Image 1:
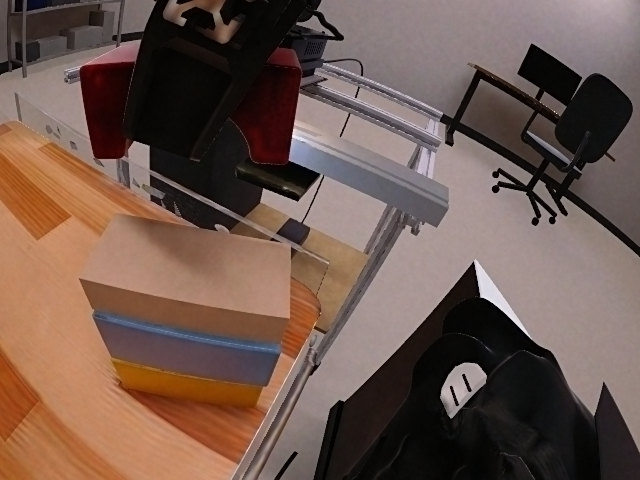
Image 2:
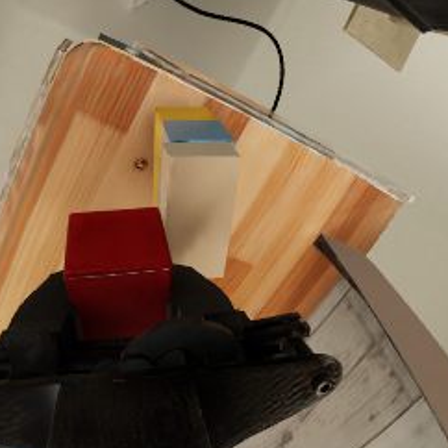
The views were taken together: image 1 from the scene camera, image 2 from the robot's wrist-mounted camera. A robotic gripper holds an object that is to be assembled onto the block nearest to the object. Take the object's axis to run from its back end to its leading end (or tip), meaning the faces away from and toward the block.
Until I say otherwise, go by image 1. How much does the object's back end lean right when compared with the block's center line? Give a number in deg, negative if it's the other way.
-5.9

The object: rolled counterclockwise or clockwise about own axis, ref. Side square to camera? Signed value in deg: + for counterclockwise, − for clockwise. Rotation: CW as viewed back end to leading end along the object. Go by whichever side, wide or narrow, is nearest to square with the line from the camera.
-11.4

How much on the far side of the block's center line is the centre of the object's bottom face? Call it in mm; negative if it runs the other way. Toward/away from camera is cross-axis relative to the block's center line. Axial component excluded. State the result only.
+33

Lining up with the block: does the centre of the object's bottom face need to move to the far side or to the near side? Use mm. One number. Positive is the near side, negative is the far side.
+33

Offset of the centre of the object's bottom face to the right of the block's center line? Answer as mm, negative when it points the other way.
0

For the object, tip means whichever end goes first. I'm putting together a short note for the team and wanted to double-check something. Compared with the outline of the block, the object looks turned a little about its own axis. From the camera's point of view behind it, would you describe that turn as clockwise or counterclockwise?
Counterclockwise

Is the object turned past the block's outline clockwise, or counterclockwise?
counterclockwise
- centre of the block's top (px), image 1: [189, 260]
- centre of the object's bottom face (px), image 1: [194, 139]
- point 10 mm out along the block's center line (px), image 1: [189, 234]
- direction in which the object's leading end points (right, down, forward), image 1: [-0.19, 0.72, 0.66]
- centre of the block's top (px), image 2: [199, 223]
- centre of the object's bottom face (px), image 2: [121, 273]
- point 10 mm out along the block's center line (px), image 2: [203, 237]
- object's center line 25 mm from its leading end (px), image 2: [124, 326]
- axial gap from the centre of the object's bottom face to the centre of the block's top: 21 mm
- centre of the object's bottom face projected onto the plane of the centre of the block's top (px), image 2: [120, 241]
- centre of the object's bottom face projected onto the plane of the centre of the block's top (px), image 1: [190, 191]

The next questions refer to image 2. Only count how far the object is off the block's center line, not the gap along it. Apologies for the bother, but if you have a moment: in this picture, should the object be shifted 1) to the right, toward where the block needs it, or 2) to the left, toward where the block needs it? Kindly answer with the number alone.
1

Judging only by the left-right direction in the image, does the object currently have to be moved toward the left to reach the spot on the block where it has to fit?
No
